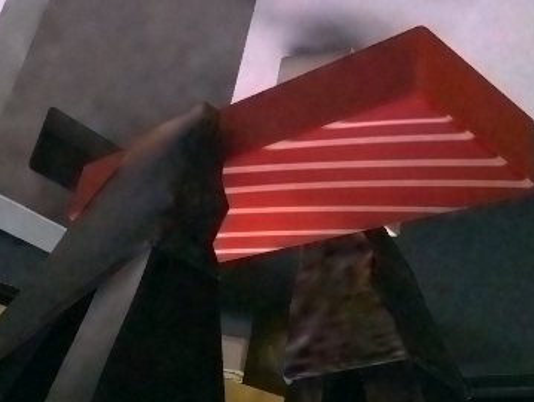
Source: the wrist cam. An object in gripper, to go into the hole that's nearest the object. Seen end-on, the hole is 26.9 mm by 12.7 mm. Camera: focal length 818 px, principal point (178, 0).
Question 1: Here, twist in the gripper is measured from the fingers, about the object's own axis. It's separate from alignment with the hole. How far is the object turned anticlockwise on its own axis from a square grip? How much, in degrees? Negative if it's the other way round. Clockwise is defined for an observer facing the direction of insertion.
-1
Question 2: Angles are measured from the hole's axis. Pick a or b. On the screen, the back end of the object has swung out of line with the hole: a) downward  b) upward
b
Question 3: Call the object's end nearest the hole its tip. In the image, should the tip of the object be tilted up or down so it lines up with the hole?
up
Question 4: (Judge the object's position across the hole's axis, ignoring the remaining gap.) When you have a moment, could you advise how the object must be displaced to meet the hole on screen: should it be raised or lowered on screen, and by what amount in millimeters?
Raised, 10 mm
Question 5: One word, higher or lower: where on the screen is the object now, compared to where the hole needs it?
lower
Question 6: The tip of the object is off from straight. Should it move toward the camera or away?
toward
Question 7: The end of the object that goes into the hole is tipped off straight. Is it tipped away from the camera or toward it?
away
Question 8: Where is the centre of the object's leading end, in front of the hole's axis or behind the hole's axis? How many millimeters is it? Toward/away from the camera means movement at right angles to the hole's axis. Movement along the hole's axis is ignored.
3 mm behind
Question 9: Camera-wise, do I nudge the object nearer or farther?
nearer
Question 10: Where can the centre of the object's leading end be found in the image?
(127, 220)
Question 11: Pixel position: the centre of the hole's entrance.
(93, 166)
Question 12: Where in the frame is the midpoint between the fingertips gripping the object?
(270, 154)
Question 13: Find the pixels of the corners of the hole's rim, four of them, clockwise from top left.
(50, 104), (152, 166), (134, 226), (27, 167)
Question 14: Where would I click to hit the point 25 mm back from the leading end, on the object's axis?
(216, 192)
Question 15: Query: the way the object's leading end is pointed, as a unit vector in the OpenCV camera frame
[-0.63, 0.37, 0.69]
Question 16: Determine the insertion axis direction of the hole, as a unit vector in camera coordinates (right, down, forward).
[-0.68, 0.24, 0.69]
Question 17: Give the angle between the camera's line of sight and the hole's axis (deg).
38
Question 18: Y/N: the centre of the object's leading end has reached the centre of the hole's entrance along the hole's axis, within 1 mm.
No
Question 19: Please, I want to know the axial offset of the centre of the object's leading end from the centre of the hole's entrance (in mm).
5
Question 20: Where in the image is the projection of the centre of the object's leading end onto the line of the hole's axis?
(109, 164)
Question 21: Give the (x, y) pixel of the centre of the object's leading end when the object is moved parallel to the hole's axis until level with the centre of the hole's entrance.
(111, 221)
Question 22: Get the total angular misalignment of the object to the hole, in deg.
8
